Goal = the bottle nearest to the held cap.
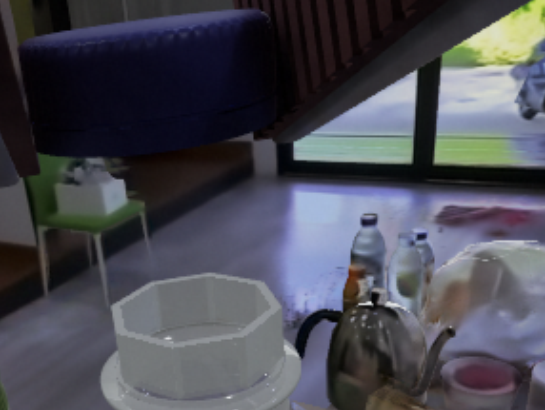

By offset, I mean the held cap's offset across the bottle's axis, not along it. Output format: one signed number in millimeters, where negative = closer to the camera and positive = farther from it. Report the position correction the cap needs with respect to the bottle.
3.2
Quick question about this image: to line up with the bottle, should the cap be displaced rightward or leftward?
It should be displaced rightward.
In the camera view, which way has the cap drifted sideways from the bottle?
To the left
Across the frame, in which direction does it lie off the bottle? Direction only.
left
